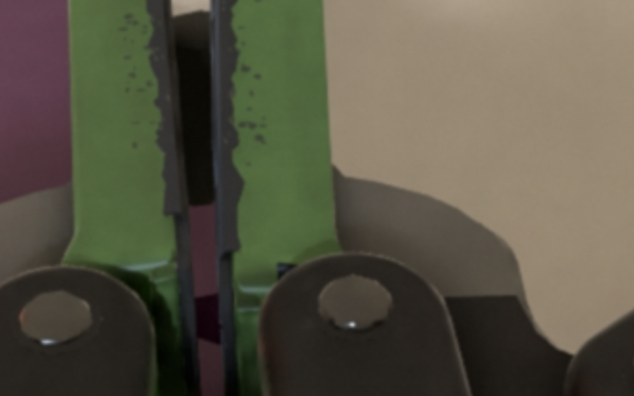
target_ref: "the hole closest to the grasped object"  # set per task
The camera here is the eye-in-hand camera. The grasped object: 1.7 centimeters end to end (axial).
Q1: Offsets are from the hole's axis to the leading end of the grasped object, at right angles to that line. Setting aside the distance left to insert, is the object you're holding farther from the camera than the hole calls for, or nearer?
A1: Nearer
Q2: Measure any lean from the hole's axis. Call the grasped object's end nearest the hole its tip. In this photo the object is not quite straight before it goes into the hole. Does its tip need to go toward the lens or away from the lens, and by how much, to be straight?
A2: Away from the lens, 7°
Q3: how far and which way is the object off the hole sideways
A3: 2.8 mm left
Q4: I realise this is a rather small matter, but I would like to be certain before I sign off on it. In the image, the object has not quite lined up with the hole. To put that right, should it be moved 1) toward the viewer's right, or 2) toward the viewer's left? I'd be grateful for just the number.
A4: 1
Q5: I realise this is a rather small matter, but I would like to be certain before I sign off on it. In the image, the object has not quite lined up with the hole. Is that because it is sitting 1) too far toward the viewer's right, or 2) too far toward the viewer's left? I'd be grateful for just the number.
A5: 2
